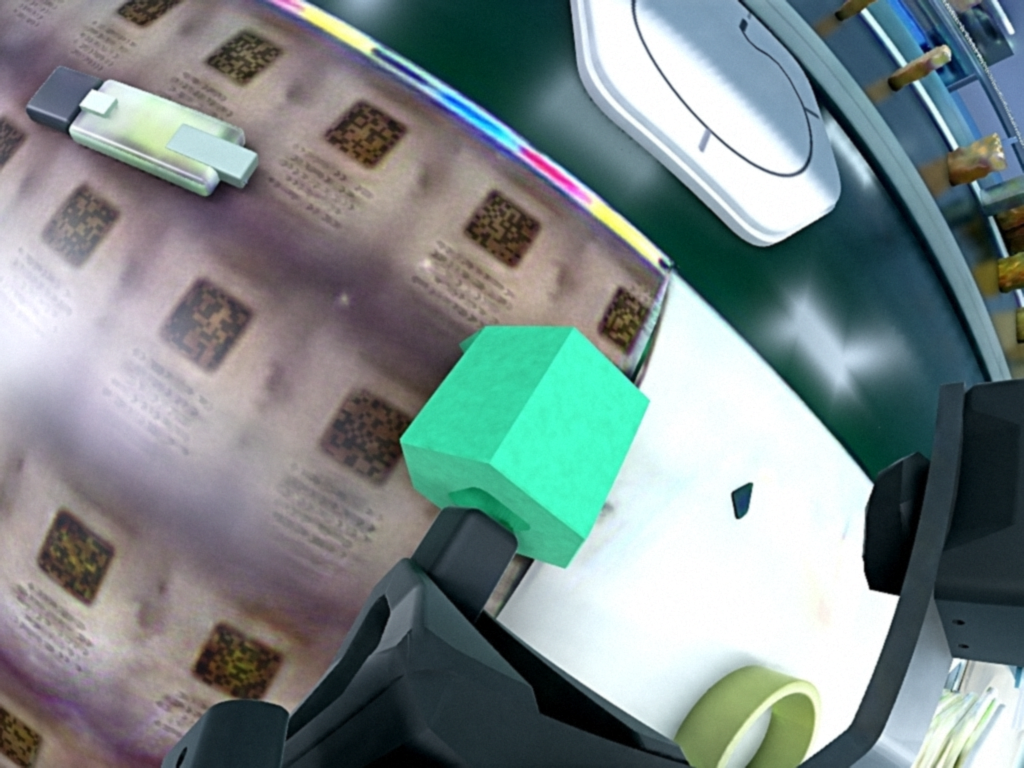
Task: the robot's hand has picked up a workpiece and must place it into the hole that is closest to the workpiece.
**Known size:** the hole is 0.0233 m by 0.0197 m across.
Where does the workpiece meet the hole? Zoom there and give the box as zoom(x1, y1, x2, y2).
zoom(410, 410, 580, 580)
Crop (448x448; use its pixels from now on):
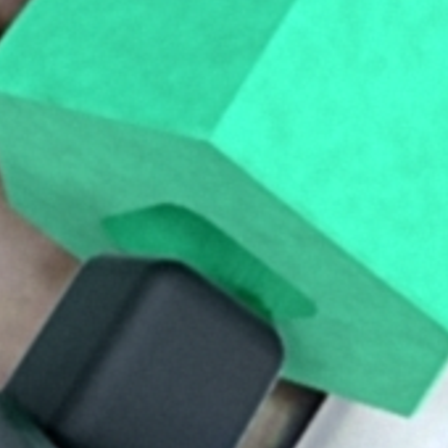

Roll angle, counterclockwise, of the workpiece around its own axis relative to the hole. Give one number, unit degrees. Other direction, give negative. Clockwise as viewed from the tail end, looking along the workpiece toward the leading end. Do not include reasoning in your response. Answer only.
-4

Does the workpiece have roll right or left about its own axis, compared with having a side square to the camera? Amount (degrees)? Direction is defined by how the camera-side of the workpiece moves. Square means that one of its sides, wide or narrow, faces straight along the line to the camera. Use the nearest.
right, 25 deg

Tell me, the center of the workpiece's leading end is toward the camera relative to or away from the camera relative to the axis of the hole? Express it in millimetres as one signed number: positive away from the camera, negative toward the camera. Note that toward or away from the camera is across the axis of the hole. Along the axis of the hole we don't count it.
4

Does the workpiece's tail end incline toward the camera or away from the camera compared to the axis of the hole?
away
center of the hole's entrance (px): (204, 267)
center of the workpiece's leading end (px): (195, 288)
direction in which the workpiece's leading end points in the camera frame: [0.48, -0.75, 0.45]
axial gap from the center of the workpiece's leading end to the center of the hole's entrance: 1 mm
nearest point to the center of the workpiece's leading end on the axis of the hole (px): (198, 276)
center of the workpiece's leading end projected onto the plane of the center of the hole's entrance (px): (200, 279)
